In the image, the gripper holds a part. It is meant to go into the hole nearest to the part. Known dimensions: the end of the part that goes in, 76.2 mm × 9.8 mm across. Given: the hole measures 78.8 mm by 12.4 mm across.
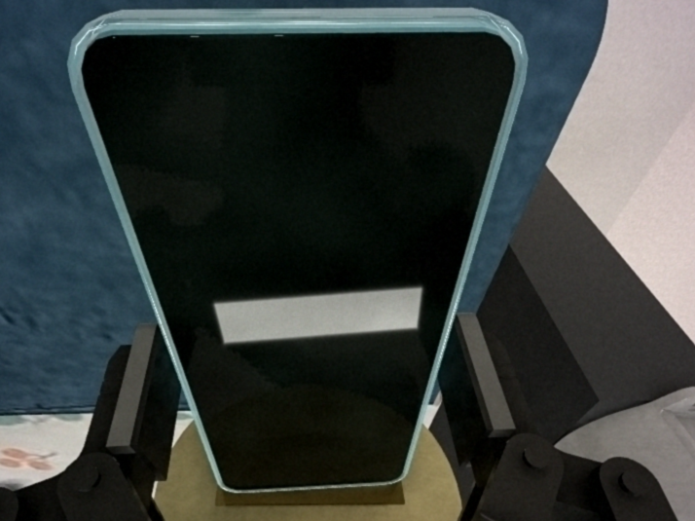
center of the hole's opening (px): [311, 490]
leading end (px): [313, 478]
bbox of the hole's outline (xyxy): [214, 476, 405, 506]
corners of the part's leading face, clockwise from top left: [233, 472], [390, 463], [394, 484], [231, 494]
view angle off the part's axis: 28°
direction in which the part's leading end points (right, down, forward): [0.00, 0.69, 0.72]
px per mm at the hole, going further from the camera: 2.3
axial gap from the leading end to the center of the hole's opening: 3 mm
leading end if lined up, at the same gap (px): [311, 488]
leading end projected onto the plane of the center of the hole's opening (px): [312, 481]
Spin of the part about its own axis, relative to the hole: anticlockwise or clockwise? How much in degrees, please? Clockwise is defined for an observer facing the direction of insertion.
anticlockwise, 1°
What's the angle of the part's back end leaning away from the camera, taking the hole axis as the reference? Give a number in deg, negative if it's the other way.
4
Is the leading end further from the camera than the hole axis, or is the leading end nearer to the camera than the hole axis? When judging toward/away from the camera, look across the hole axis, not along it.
further
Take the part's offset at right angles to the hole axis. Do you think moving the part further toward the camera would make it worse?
No
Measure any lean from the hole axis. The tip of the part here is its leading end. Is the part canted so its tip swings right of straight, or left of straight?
Right
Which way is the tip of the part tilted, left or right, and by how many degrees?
Right, 5 degrees
